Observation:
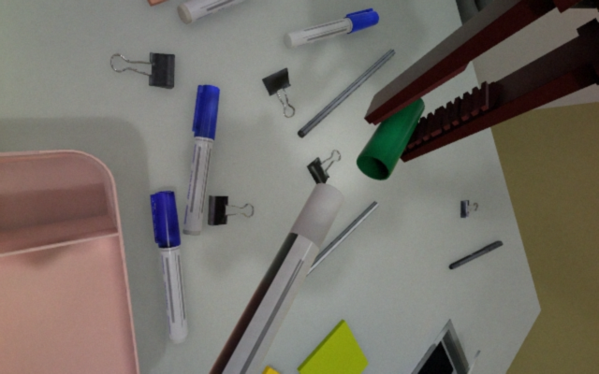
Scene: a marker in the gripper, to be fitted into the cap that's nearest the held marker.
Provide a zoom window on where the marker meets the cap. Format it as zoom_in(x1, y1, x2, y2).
zoom_in(220, 90, 460, 330)
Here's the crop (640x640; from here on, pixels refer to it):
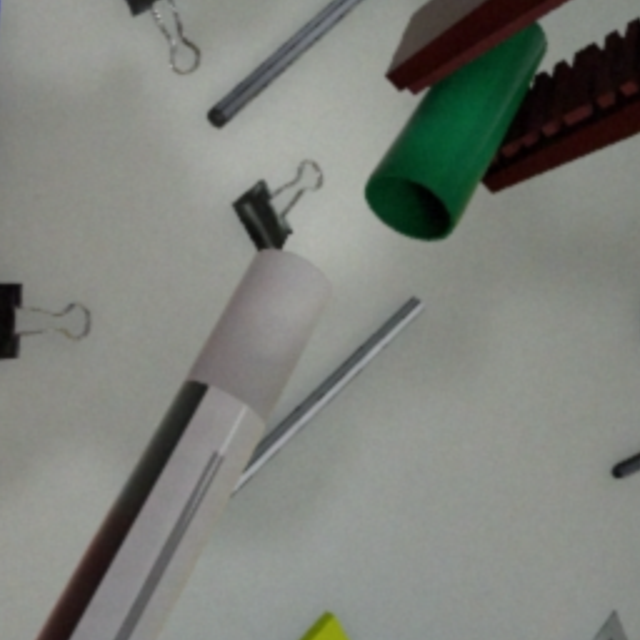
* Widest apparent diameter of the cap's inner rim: 89 px
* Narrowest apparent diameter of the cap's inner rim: 50 px
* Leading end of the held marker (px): [294, 272]
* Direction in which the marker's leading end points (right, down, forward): [0.46, -0.79, 0.40]
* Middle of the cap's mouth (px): [408, 208]
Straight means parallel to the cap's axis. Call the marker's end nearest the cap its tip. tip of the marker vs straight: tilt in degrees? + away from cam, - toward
-2°
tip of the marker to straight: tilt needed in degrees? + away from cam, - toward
+2°
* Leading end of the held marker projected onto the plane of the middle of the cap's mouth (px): [356, 175]
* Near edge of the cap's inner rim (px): [423, 186]
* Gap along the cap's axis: 21.2 mm
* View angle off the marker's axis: 65°
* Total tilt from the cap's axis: 4°
